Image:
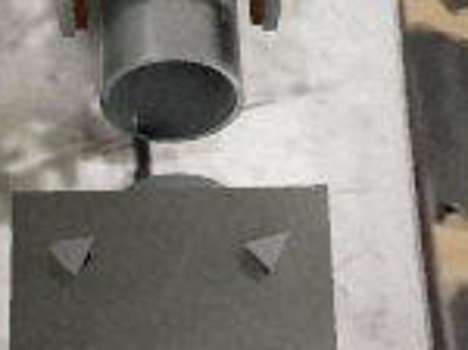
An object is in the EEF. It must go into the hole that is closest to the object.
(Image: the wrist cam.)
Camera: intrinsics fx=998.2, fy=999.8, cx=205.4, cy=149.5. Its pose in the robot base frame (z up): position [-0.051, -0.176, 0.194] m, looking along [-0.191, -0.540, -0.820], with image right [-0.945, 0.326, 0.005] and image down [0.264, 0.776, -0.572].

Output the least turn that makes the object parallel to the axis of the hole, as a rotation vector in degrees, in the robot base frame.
[-5, 1, 1]
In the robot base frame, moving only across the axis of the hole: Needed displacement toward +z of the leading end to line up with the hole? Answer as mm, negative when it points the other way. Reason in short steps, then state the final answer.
Move to the right ≈ -0.2 mm, along [-0.96, 0.28, 0.00]
Move further from the camera ≈ 1.7 mm, along [-0.01, -0.02, -1.00]
z: -0.2 × 0.0 + 1.7 × -1.0 = -1.7 mm
Answer: -1.7
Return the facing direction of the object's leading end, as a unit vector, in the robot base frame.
[-0.30, -0.95, -0.07]
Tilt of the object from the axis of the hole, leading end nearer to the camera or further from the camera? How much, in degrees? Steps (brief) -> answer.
Leading end at (177, 212)
10 mm back along its center line: (177, 252)
If it were straight, that would be at (178, 255)
The difference has a component of 2.1 px nearer to the camera
At about 2.34 px/mm, that's 2.1 / 2.34 = 0.9 mm
Its rear end leans asin(0.9 / 10) = 5° that way, so its leading end points further from the camera
Answer: further, 5°
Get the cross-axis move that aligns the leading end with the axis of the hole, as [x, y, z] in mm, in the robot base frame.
[0.2, -0.1, -1.7]
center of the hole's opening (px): (172, 100)
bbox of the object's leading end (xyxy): [112, 172, 241, 248]
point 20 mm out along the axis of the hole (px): (175, 175)
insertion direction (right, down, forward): [-0.05, -0.83, 0.56]
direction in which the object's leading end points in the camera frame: [-0.03, -0.78, 0.63]
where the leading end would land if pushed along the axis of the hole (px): (172, 95)
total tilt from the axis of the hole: 5°
